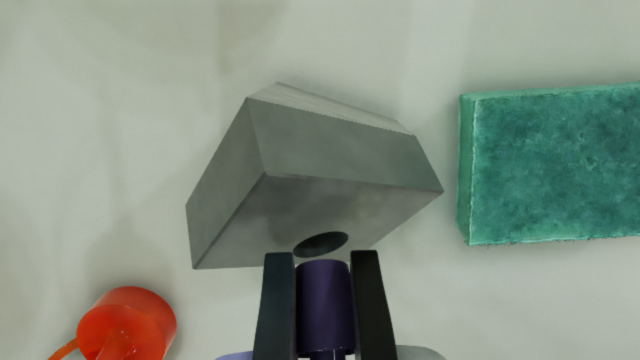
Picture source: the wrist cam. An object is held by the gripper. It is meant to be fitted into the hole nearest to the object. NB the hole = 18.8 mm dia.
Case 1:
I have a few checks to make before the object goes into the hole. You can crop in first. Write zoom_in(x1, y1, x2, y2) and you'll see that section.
zoom_in(230, 140, 450, 360)
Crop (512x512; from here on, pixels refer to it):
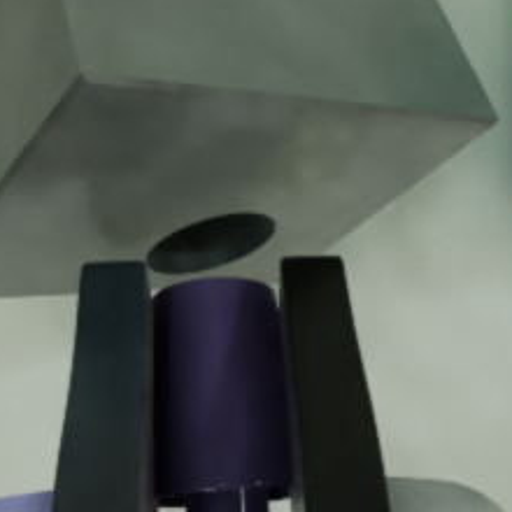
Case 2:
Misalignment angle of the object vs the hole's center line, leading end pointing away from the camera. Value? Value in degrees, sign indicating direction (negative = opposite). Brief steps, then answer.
If it were straight, the object would be seen about 72° from end-on
It's seen about 73° from end-on
Its tail end leans 73 - 72 = 1° away from the camera, so its leading end points towards the camera
So: -1
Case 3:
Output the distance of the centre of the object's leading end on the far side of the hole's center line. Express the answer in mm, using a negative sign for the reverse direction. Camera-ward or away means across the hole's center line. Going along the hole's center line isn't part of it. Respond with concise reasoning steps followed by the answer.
Leading end at (213, 296), hole at (211, 245)
Gap along the axis ≈ 10.2 mm
Pushed straight in, it lands at (191, 222)
Its miss has a component of 27.0 px towards the camera
Scale that way ≈ 2.77 px/mm
Offset = 27.0 / 2.77 = 9.7 mm
So: -9.7
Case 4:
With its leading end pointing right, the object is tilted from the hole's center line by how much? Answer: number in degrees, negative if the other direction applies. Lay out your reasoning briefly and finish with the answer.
Leading end at (213, 296)
20 mm back along its center line: (224, 470)
If it were straight, that would be at (261, 462)
The difference has a component of 37.7 px left
At about 8.9 px/mm, that's 37.7 / 8.9 = 4.2 mm
Its tail end leans asin(4.2 / 20) = 12° that way, so its leading end points right
So: 12
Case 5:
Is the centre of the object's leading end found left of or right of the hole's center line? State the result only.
left
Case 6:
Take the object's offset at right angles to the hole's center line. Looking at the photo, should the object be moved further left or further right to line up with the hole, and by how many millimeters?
Further right, 1.7 mm
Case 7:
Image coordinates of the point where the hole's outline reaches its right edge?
(275, 225)
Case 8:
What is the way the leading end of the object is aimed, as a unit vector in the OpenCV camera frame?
[-0.06, -0.86, 0.50]
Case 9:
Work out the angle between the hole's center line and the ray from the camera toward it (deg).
69°
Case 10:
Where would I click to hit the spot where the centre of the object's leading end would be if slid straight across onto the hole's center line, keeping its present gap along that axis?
(232, 314)
